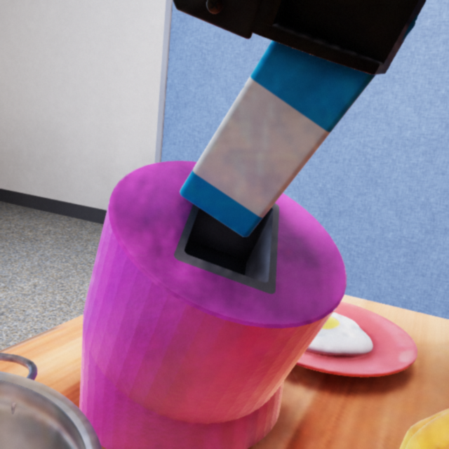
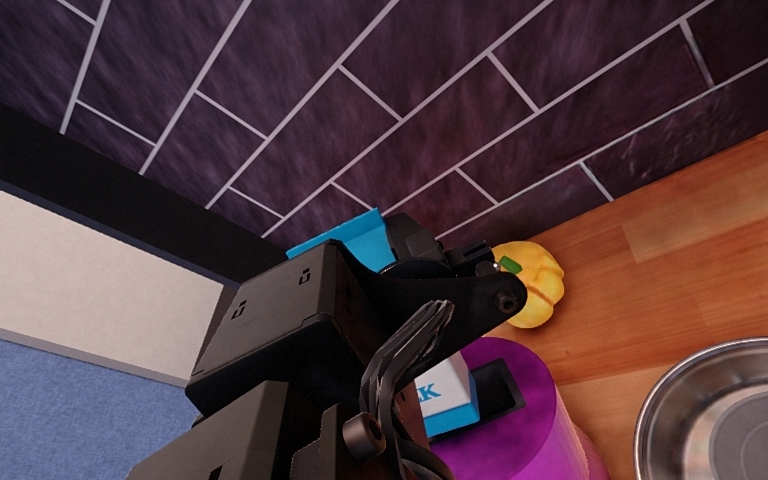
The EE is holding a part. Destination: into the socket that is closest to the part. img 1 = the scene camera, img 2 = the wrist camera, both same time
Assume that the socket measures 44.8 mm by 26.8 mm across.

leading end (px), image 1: (227, 190)
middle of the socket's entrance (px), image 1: (234, 227)
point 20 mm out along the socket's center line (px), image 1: (256, 178)
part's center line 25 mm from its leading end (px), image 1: (266, 134)
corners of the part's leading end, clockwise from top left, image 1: (213, 149), (266, 186), (245, 241), (176, 195)
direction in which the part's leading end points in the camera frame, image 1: [-0.50, 0.69, 0.52]
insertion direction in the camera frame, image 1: [-0.34, 0.77, 0.55]
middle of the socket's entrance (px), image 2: (460, 401)
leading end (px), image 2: (432, 416)
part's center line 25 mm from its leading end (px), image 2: (407, 370)
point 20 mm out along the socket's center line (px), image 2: (443, 371)
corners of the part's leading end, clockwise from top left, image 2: (391, 411), (476, 382), (481, 422), (384, 453)
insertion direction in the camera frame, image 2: [0.45, 0.82, 0.36]
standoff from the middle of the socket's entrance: 5 mm
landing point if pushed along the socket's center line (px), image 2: (436, 423)
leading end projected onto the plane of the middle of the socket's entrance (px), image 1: (222, 201)
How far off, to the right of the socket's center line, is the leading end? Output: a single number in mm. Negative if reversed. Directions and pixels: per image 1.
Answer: -7
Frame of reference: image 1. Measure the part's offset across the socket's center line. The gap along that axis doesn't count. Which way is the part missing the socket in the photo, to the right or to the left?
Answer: It's missing it to the left.
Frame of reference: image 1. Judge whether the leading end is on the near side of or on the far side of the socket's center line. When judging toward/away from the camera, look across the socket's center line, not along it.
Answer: far side
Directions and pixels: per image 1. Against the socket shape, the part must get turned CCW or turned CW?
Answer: CCW
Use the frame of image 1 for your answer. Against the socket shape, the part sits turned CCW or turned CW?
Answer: CW
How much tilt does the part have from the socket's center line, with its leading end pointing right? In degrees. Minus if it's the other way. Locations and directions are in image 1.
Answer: -11
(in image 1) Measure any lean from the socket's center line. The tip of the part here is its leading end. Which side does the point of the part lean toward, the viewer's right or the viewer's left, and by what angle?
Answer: The viewer's left, 11°
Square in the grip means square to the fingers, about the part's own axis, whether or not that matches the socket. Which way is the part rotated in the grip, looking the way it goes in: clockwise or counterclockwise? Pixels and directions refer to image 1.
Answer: clockwise
